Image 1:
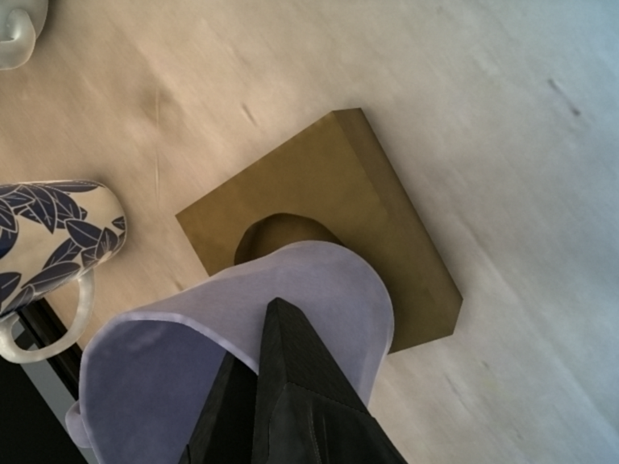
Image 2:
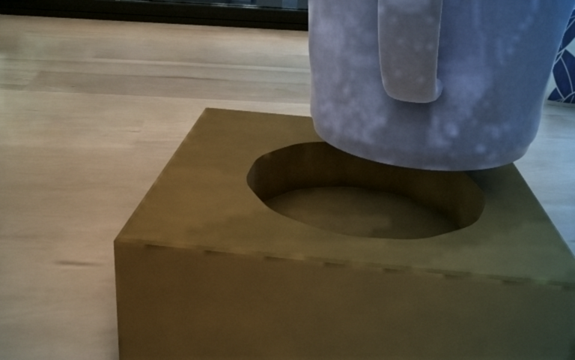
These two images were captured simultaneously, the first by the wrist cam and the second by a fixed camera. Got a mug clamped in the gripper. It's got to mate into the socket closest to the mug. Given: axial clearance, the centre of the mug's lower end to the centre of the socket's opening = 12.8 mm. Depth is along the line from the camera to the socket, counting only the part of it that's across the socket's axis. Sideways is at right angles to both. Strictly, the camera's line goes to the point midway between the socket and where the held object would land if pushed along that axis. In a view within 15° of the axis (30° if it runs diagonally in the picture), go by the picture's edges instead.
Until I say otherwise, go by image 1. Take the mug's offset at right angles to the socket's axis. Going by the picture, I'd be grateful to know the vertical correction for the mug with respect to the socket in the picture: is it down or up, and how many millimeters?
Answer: Up, 20.3 mm
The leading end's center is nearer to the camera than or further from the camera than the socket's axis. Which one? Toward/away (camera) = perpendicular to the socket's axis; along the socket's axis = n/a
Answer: Nearer
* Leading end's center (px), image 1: x=323, y=309
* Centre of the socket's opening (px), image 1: x=293, y=281
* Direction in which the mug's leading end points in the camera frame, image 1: [0.43, -0.25, 0.87]
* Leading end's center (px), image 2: x=418, y=130
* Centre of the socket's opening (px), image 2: x=364, y=181
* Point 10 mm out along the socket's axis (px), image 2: x=368, y=151
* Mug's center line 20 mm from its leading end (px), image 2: x=426, y=69
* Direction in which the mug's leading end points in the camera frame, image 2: [-0.04, 0.92, 0.40]
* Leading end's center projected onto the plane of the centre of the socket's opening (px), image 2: x=412, y=167
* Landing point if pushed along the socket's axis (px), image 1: x=333, y=298
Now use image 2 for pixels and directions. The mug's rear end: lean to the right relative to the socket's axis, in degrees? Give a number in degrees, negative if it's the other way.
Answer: -1
